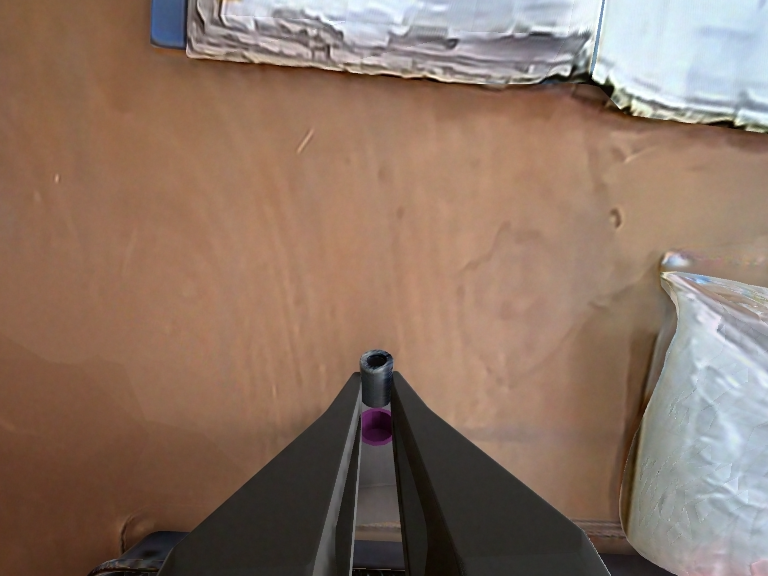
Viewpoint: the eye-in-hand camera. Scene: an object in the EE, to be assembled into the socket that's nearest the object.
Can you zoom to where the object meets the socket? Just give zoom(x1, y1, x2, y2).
zoom(310, 330, 460, 480)
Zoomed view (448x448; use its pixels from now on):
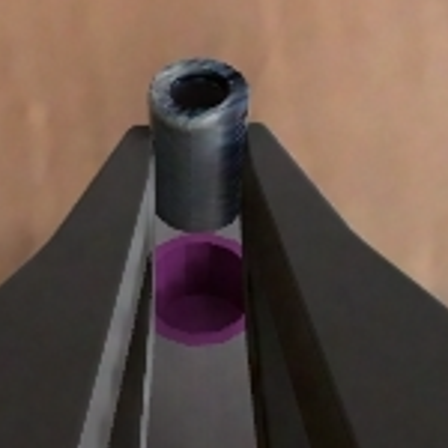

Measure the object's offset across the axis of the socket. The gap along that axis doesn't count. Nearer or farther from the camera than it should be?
nearer

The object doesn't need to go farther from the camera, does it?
Yes, it does.

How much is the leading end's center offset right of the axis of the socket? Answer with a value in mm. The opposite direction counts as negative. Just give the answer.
0
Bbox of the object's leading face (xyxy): [150, 162, 245, 236]
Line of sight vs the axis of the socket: 41 deg
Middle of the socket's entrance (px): x=200, y=285
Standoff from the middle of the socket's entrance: 20 mm
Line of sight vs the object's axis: 43 deg
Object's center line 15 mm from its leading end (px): x=199, y=110
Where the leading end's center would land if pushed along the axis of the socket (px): x=197, y=307
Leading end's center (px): x=198, y=197
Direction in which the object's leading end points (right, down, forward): [-0.02, 0.90, 0.44]
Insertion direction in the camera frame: [-0.01, 0.92, 0.39]

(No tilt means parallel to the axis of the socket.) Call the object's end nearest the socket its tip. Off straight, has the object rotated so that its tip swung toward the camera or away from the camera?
Away from the camera
